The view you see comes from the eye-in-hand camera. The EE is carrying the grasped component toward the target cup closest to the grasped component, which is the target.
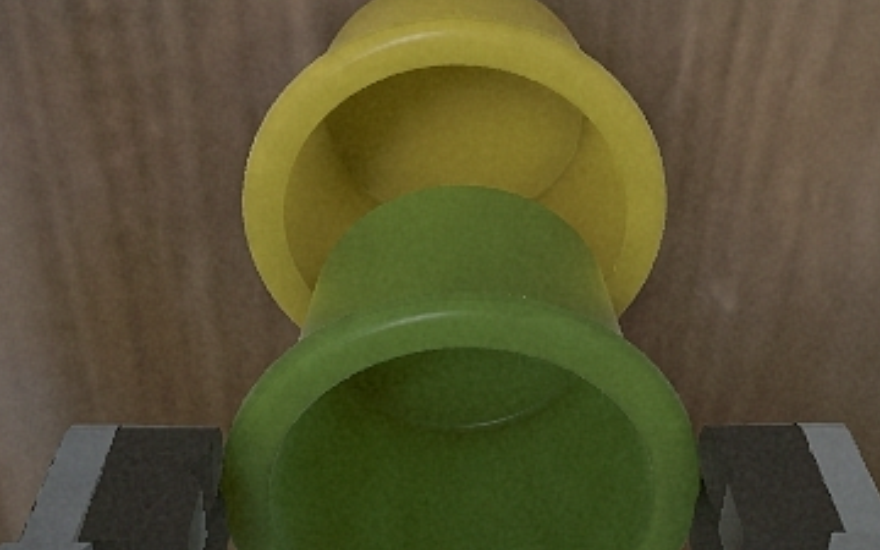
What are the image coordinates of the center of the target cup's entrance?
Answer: (456, 224)
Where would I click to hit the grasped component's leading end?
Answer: (461, 311)
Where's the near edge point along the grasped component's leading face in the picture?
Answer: (459, 182)
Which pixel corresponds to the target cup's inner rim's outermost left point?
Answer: (282, 226)
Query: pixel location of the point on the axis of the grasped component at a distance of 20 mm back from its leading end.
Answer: (462, 408)
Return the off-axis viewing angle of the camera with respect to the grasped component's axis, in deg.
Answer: 35
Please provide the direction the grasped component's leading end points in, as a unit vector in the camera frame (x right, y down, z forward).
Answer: [-0.05, -0.47, 0.88]
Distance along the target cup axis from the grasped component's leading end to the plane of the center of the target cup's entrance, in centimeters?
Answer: 0.1 cm
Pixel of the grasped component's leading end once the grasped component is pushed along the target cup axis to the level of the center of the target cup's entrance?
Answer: (461, 306)
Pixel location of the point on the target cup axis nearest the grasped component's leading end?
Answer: (456, 229)
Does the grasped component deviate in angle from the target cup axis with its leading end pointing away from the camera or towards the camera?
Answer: away
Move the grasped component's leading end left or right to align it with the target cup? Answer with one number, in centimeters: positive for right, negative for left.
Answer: 0.0
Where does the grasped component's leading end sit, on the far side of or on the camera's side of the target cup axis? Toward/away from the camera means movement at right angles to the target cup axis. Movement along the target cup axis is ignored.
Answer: far side
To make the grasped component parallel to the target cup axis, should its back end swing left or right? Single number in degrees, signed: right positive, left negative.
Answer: 0
